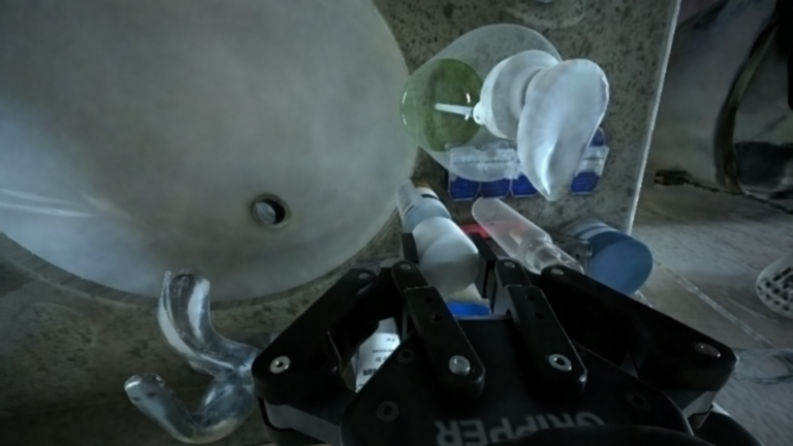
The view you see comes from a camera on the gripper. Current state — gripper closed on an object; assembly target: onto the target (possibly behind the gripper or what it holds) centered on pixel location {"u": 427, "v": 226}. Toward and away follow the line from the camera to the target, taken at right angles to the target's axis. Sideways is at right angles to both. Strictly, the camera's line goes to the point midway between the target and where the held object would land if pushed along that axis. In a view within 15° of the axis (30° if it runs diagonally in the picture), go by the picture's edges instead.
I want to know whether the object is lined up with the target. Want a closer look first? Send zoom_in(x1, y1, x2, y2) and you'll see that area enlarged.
zoom_in(380, 170, 520, 310)
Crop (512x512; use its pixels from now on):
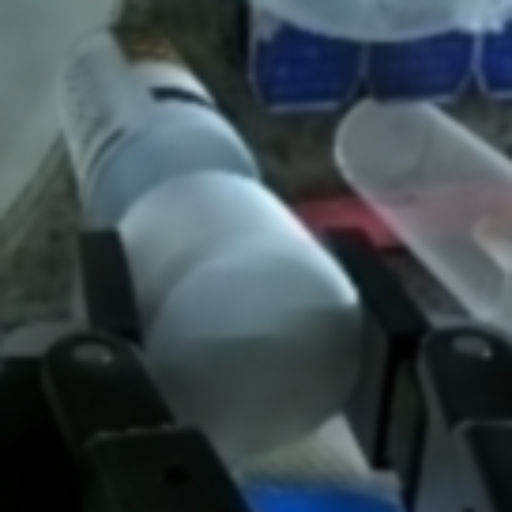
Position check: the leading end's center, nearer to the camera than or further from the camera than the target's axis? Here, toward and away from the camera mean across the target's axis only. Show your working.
Leading end at (203, 266), target at (174, 206)
Gap along the axis ≈ 21.3 mm
Pushed straight on, it lands at (181, 217)
Its miss has a component of 12.9 px further from the camera
Scale that way ≈ 4.65 px/mm
Offset = 12.9 / 4.65 = 2.8 mm
Answer: Further
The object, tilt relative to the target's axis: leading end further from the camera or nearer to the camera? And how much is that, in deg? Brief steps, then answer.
If it were straight, the object would be seen about 29° from end-on
It's seen about 19° from end-on
Its back end leans 29 - 19 = 10° nearer to the camera, so its leading end points further from the camera
Answer: Further, 10 degrees
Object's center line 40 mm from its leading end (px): (248, 352)
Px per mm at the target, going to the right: 5.2
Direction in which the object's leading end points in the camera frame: [-0.02, -0.23, 0.97]
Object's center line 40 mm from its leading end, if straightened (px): (262, 393)
